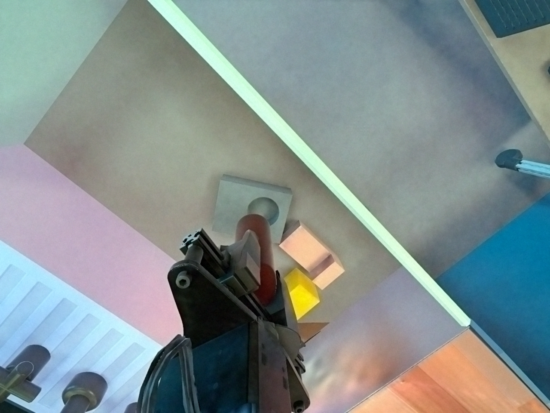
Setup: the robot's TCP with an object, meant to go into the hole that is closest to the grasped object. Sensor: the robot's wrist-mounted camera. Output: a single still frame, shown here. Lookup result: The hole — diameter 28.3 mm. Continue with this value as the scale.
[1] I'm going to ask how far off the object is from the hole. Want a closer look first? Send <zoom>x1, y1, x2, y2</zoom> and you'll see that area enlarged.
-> <zoom>200, 160, 300, 260</zoom>
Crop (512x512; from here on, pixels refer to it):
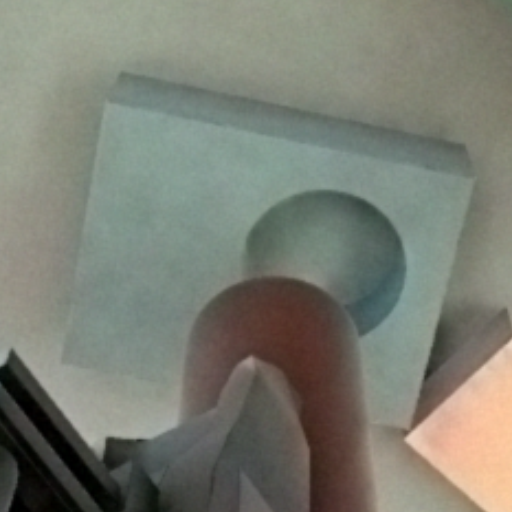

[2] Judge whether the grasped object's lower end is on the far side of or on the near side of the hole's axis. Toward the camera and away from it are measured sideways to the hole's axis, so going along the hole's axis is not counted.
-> Far side

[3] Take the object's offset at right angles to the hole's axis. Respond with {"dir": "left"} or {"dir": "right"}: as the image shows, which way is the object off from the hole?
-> {"dir": "left"}

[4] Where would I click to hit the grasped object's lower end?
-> (273, 353)

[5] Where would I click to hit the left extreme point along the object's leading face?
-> (185, 352)

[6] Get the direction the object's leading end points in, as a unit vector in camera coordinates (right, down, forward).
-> [-0.07, -0.40, 0.92]

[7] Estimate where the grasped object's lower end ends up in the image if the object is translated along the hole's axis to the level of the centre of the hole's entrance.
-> (277, 290)
